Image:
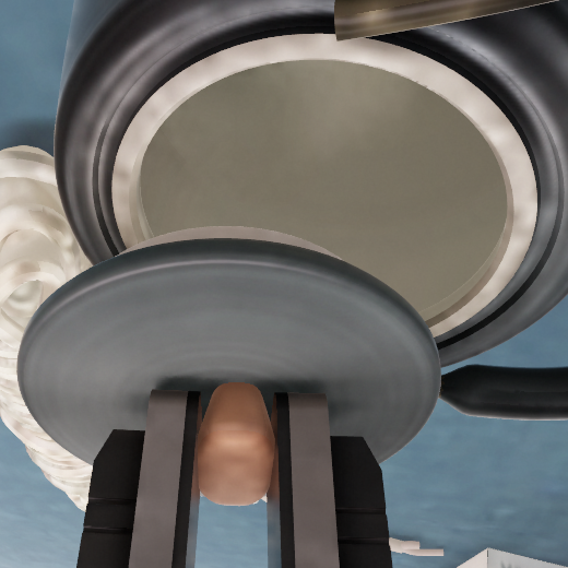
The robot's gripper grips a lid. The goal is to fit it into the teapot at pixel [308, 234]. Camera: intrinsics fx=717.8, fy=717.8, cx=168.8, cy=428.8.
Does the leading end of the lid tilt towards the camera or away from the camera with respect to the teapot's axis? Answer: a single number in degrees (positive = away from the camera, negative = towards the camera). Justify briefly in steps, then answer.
If it were straight, the lid would be seen about 53° from end-on
It's seen about 51° from end-on
Its back end leans 53 - 51 = 2° towards the camera, so its leading end points away from the camera
Final answer: 2

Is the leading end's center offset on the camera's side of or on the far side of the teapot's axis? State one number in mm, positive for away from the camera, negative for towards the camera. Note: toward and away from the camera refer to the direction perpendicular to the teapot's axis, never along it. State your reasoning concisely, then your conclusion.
Leading end at (225, 340), teapot at (308, 234)
Gap along the axis ≈ 10.6 mm
Pushed straight in, it lands at (237, 290)
Its miss has a component of 67.8 px away from the camera
Scale that way ≈ 4.53 px/mm
Offset = 67.8 / 4.53 = 15.0 mm
Final answer: 15.0

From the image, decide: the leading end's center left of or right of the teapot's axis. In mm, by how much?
left, 8.8 mm

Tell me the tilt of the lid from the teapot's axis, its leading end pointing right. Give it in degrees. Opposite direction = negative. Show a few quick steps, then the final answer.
Leading end at (225, 340)
20 mm back along its center line: (221, 450)
If it were straight, that would be at (198, 449)
The difference has a component of 22.0 px right
At about 6.95 px/mm, that's 22.0 / 6.95 = 3.2 mm
Its back end leans asin(3.2 / 20) = 9° that way, so its leading end points left
Final answer: -9
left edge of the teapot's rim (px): (131, 200)
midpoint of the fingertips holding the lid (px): (235, 467)
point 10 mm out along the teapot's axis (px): (298, 286)
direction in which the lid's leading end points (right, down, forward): [0.07, -0.85, 0.52]
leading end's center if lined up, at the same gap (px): (297, 289)
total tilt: 9°
